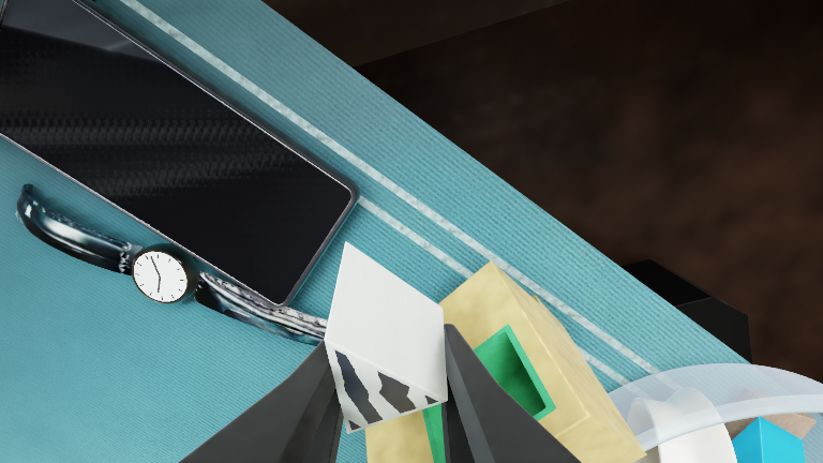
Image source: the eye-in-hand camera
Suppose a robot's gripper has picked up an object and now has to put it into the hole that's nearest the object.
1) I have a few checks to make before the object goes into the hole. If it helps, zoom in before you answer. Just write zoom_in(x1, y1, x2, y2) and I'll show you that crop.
zoom_in(280, 53, 690, 463)
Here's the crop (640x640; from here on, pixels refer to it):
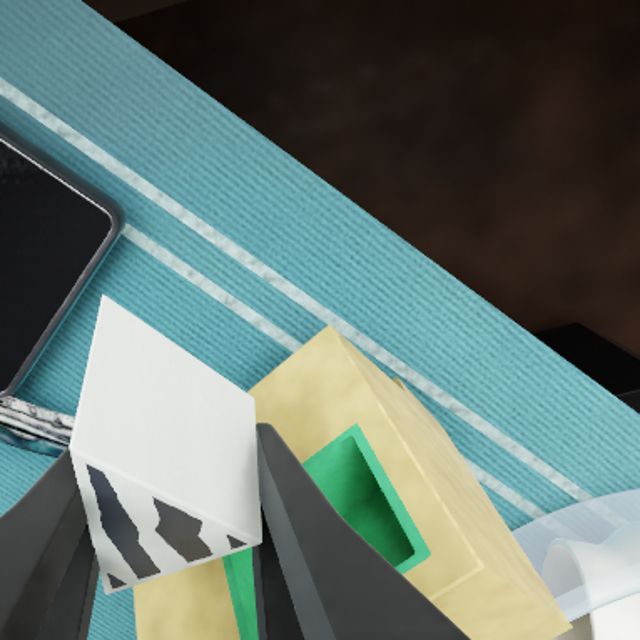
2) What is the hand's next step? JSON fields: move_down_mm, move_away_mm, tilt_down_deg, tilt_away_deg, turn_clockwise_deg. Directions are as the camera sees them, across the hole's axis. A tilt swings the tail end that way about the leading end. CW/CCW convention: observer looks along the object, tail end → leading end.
{"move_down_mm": -3.7, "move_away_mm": -8.2, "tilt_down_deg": 0, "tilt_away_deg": 0, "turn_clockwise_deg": -16}
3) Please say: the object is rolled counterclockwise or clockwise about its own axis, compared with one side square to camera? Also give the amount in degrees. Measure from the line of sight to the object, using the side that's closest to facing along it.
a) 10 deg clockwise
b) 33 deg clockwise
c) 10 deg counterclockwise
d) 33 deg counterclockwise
d
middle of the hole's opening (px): (306, 540)
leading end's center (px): (181, 496)
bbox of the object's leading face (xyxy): [106, 397, 264, 596]
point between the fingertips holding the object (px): (182, 443)
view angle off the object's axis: 51 deg
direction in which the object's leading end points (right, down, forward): [0.68, 0.54, 0.50]
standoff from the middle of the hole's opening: 30.5 mm
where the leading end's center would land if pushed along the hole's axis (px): (273, 542)
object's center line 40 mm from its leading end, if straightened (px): (15, 411)
